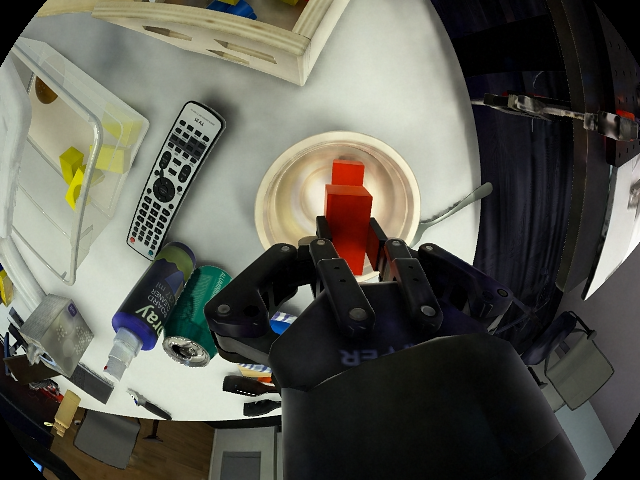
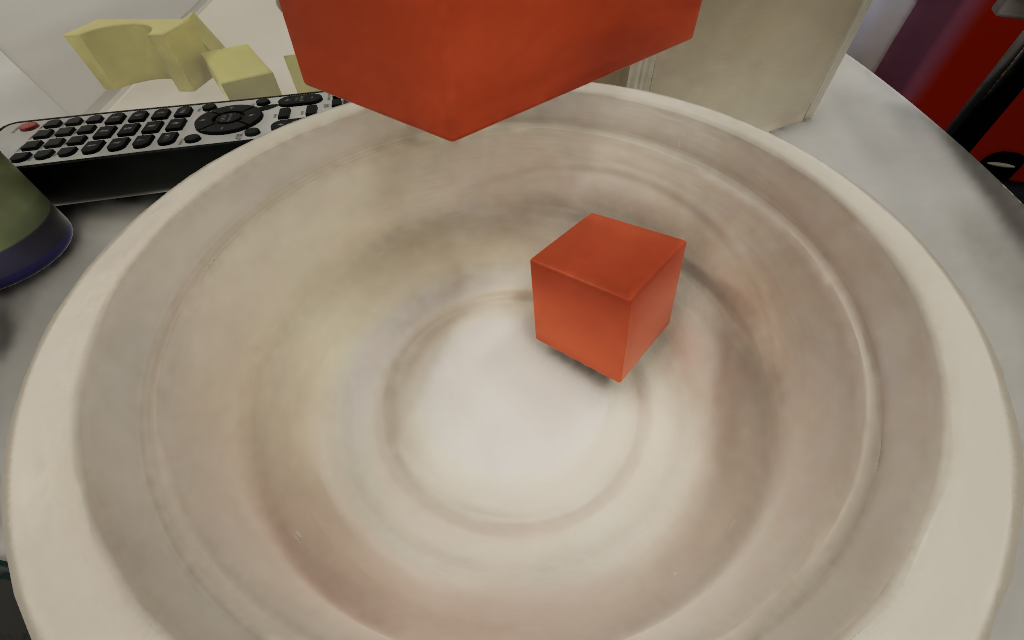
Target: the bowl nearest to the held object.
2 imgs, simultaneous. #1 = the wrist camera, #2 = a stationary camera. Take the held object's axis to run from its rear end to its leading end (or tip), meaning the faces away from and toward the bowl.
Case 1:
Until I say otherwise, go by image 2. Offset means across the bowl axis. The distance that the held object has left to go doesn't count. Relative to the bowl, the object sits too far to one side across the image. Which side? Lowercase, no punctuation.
right
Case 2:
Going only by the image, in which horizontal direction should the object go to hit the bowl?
Leftward
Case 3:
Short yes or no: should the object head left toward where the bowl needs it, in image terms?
Yes
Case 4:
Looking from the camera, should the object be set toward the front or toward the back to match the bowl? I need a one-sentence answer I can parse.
It should be set toward the front.
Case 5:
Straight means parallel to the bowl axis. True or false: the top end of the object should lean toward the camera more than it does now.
True
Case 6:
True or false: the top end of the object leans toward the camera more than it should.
False
